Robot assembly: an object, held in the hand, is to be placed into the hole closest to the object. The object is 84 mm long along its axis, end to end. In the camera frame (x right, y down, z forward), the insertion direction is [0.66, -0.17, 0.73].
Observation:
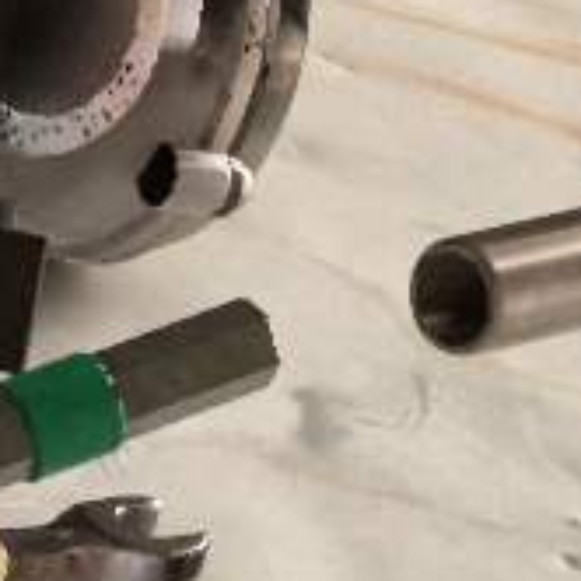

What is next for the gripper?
Tilt the object's rear end 7° toward the top of the picture and 21° nearer to the camera, pivoting on its leading end. Shift the object 0.6 mm toward the bottom of the picture and 3.0 mm further from the camera. Then slide it straight in.

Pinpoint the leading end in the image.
x=262, y=339

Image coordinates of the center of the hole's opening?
x=451, y=299

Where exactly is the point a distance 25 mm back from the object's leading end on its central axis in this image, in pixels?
x=41, y=422

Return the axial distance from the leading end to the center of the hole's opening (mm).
31.5 mm

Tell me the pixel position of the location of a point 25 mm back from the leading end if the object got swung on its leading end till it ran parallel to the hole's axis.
x=85, y=381

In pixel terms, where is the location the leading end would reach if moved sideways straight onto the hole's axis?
x=241, y=350

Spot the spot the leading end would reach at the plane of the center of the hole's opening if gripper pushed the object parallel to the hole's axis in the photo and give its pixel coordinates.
x=472, y=288
